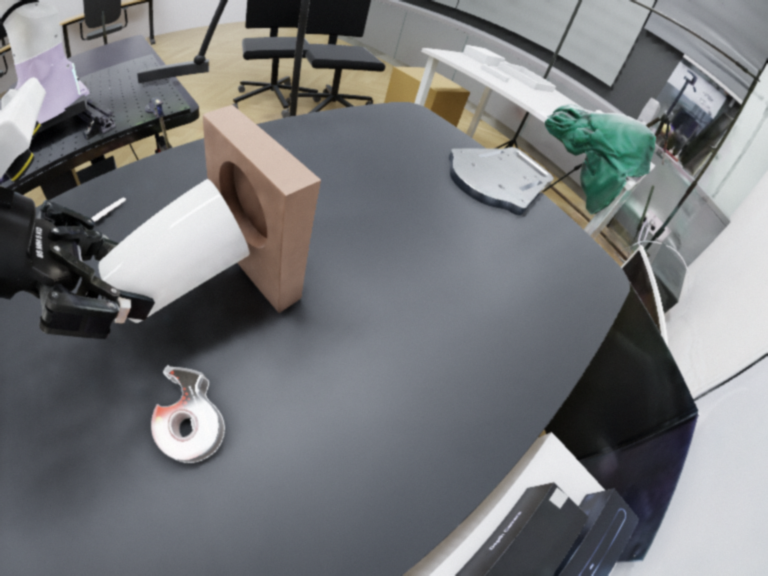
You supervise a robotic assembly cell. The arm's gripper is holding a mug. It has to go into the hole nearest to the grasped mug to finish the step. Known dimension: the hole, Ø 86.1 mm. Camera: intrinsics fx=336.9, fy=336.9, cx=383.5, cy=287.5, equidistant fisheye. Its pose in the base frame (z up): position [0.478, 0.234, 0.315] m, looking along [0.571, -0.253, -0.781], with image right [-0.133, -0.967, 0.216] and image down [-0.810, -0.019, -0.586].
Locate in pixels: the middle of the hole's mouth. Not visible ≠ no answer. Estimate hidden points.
(241, 205)
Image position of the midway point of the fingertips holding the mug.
(143, 282)
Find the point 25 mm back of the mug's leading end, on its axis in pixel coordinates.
(205, 231)
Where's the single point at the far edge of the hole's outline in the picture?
(228, 212)
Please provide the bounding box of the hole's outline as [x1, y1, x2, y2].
[219, 161, 267, 248]
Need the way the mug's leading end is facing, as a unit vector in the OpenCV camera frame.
[0.74, -0.55, 0.39]
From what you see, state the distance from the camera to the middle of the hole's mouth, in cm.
31.4 cm
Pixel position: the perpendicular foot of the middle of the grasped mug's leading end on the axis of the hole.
(233, 209)
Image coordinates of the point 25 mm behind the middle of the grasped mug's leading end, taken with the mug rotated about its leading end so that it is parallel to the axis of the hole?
(205, 229)
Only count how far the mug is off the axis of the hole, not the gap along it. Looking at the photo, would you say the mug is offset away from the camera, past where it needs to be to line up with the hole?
Yes
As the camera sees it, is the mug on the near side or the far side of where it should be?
the far side
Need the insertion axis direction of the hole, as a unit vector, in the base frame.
[0.64, -0.77, 0.00]
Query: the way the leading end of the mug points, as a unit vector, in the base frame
[0.57, -0.80, 0.18]
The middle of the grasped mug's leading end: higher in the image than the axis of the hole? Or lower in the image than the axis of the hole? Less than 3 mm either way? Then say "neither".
lower
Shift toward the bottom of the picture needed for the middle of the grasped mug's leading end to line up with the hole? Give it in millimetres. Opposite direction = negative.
-4.1
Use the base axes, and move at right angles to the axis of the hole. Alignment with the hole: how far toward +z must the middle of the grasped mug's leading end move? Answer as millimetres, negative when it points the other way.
20.0
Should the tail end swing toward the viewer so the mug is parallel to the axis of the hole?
yes
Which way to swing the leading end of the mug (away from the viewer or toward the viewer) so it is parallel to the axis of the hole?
away
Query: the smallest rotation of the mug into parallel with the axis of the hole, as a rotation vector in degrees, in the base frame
[8, 7, 4]
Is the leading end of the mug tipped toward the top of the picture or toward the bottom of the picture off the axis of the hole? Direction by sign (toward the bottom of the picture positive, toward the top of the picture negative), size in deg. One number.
-5
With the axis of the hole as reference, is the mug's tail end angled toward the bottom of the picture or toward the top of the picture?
down
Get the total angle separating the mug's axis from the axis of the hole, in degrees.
11
